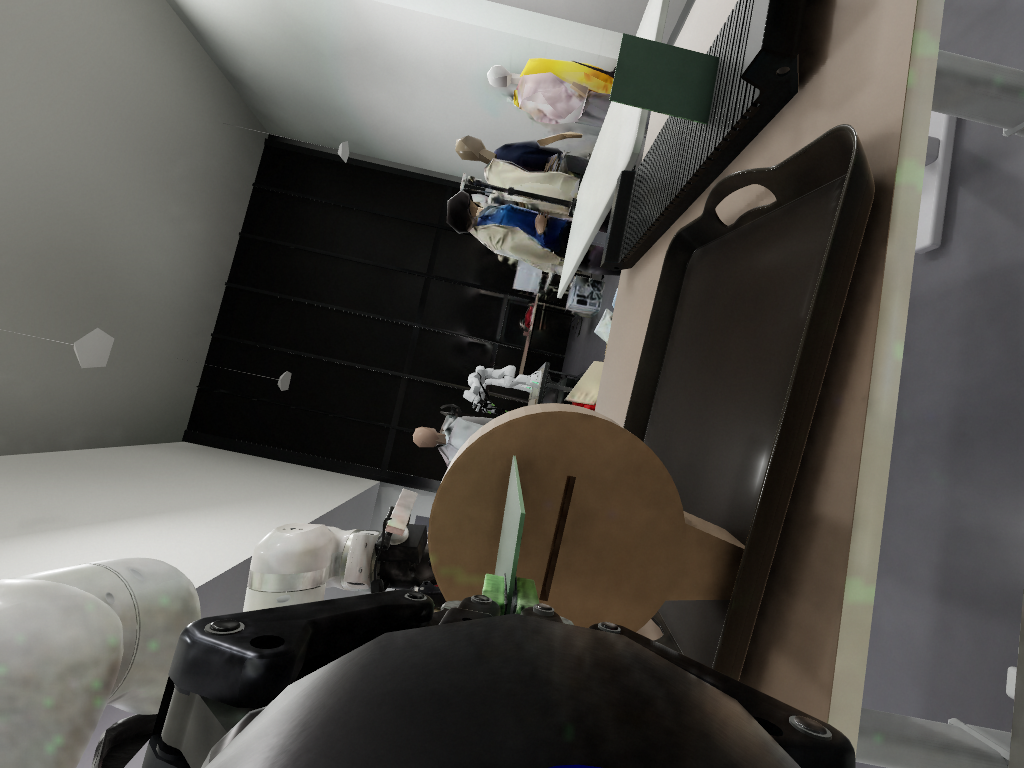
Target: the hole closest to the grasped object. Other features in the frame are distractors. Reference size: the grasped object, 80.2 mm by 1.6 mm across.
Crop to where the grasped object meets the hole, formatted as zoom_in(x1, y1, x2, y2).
zoom_in(360, 370, 640, 650)
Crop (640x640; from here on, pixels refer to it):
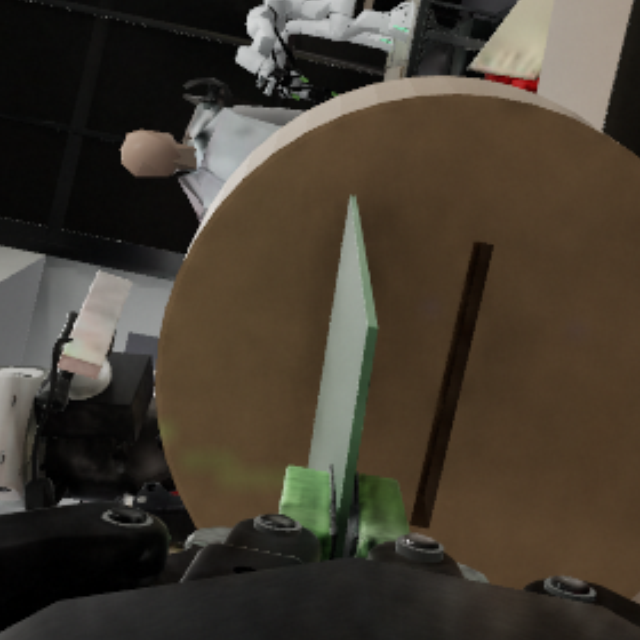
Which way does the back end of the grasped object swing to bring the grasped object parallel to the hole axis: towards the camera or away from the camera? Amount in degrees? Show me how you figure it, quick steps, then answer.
If it were straight, the grasped object would be seen about 23° from end-on
It's seen about 17° from end-on
Its back end leans 23 - 17 = 6° towards the camera, so its leading end points away from the camera
Answer: Away, 6°
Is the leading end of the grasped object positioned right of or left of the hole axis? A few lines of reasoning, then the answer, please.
Leading end at (329, 345), hole at (451, 386)
Gap along the axis ≈ 12.2 mm
Pushed straight in, it lands at (329, 327)
Its miss has a component of 112.0 px left
Scale that way ≈ 3.59 px/mm
Offset = 112.0 / 3.59 = 31.2 mm
Answer: Left
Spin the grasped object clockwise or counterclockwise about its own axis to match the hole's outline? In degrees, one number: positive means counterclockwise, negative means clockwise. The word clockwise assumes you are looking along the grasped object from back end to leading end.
-3
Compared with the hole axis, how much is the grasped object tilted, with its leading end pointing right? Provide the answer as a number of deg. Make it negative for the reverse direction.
-1
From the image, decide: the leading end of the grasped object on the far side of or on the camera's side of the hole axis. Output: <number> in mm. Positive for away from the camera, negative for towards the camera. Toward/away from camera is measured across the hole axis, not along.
-21.9
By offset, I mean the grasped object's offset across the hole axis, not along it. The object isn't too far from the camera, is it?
No, it isn't.
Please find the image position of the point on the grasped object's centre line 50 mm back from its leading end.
(329, 417)
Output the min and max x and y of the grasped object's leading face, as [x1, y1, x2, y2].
[303, 195, 355, 495]
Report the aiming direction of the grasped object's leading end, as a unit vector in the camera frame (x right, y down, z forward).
[-0.02, 0.01, 1.00]
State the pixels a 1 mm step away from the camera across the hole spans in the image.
3.4
